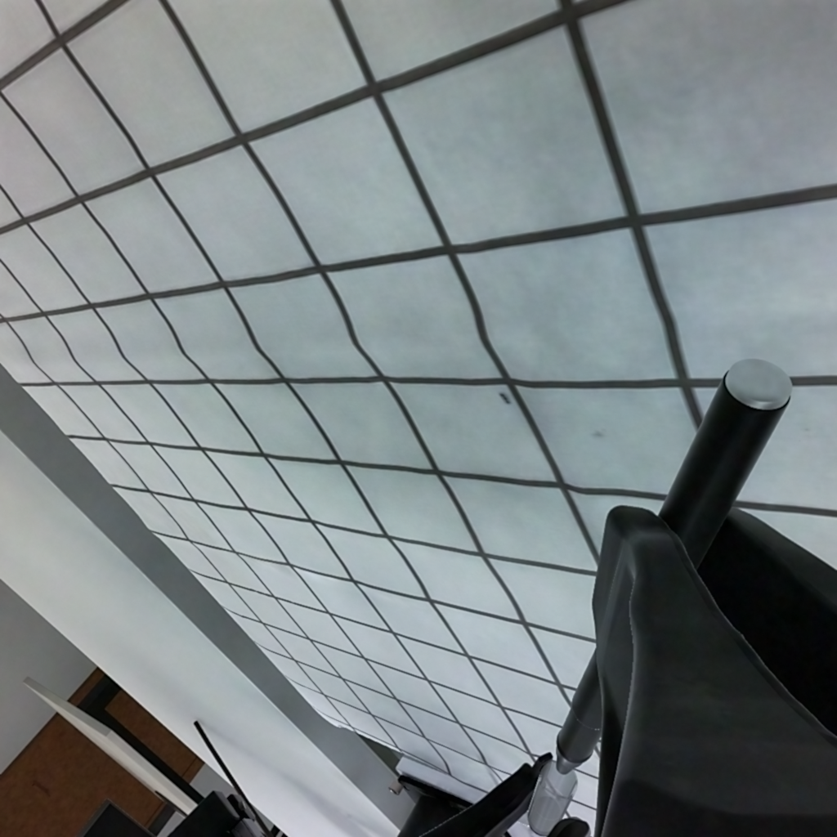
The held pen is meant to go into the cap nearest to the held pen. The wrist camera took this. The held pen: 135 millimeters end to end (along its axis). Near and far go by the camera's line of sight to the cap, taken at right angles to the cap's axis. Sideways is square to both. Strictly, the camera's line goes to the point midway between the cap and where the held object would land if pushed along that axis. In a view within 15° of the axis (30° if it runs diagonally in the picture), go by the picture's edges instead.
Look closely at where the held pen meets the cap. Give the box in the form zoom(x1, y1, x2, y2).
zoom(500, 727, 610, 837)
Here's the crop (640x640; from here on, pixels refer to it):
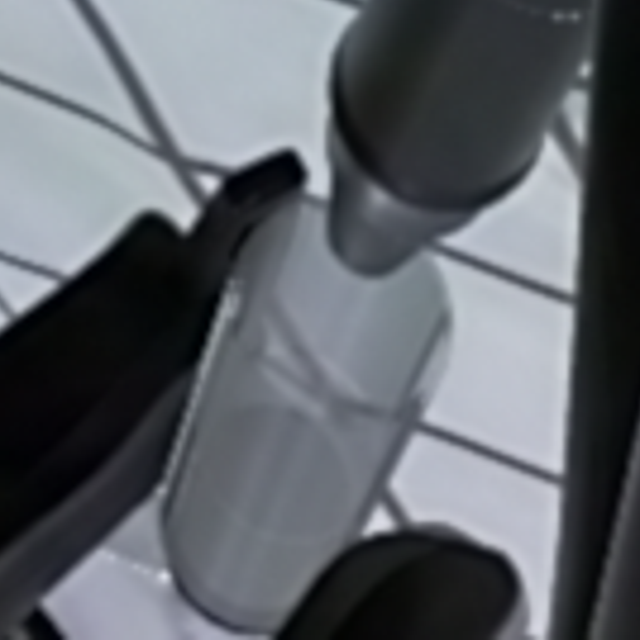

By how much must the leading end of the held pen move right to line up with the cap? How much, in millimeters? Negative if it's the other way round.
0

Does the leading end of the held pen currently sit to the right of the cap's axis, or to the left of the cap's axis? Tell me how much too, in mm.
0 mm

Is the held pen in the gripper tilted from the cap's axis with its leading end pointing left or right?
left

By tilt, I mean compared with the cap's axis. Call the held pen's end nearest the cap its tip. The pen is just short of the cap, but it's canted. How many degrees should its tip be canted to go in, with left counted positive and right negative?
-2°

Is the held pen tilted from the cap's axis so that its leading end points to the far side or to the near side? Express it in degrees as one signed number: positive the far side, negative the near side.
-4

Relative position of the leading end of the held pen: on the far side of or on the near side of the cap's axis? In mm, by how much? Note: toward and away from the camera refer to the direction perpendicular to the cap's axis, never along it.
0 mm

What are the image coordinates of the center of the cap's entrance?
(342, 311)

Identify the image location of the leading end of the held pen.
(366, 237)

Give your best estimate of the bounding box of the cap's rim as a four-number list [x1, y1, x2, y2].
[239, 205, 445, 420]

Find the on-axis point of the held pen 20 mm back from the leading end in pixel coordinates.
(456, 60)

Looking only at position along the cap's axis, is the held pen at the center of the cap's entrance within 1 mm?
no

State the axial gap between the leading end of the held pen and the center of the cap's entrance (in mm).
12 mm

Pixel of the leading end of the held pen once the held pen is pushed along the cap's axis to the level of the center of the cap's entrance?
(335, 313)

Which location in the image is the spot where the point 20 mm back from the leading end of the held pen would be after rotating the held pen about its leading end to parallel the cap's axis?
(427, 86)
